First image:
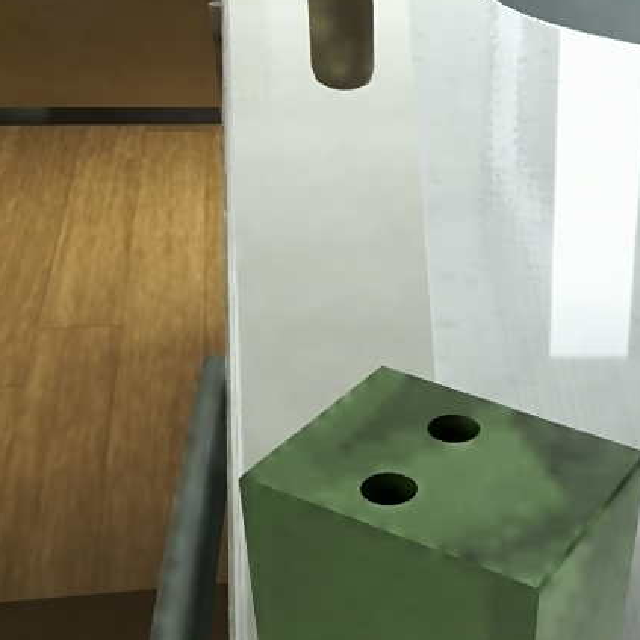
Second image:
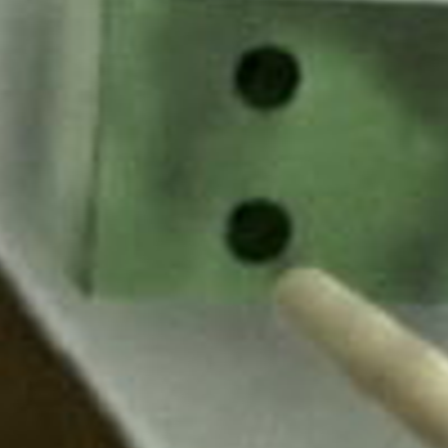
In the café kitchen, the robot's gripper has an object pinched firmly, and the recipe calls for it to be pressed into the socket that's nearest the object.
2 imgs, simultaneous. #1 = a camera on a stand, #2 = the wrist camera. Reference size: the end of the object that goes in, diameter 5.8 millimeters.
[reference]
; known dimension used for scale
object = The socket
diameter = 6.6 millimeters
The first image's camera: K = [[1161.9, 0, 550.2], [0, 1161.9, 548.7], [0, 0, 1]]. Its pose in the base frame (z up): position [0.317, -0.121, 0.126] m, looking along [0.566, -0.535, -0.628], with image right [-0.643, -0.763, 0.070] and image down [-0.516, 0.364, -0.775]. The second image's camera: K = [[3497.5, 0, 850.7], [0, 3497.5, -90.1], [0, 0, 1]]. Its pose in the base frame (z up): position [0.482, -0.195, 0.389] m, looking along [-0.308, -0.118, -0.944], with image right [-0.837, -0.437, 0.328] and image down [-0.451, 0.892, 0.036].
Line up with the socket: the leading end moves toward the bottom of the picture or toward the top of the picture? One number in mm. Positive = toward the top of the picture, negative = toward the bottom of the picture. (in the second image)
0
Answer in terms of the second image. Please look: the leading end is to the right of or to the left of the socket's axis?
left
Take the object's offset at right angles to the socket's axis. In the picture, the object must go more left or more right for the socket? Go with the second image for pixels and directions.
More right
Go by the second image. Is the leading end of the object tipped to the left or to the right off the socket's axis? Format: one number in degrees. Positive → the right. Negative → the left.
-1
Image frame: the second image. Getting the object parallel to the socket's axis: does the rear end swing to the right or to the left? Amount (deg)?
1° left
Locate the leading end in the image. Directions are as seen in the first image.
(343, 84)
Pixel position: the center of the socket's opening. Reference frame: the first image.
(388, 488)
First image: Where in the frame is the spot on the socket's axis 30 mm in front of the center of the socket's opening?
(383, 249)
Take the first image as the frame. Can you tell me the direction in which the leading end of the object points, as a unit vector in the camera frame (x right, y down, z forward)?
[-0.08, 0.77, 0.63]
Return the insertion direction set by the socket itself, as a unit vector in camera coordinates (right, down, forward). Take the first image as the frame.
[-0.07, 0.78, 0.63]
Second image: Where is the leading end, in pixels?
(301, 298)
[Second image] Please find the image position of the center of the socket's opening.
(258, 231)
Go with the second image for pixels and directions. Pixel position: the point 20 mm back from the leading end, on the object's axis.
(348, 332)
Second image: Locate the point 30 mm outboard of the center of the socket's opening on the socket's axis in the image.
(313, 272)
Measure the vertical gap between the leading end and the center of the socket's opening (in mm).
46
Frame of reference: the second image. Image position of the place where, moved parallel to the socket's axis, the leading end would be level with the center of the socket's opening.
(218, 233)
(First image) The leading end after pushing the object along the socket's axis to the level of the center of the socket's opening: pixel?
(359, 479)
